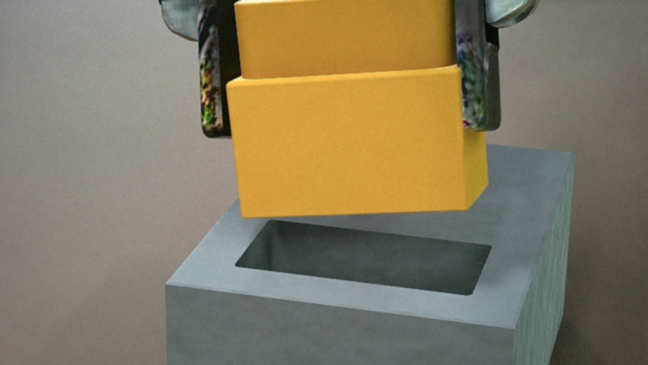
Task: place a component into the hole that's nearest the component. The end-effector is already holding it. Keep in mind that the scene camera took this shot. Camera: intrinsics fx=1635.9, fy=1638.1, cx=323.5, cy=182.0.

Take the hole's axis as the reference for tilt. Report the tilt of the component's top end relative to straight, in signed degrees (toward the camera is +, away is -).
-10°
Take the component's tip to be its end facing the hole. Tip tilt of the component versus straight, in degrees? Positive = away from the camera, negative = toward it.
-10°
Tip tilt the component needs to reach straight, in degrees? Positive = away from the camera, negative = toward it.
+10°
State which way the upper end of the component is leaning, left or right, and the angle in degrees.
Left, 7 degrees
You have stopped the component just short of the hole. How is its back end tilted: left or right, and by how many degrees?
Left, 7°
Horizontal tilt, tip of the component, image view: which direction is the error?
Right
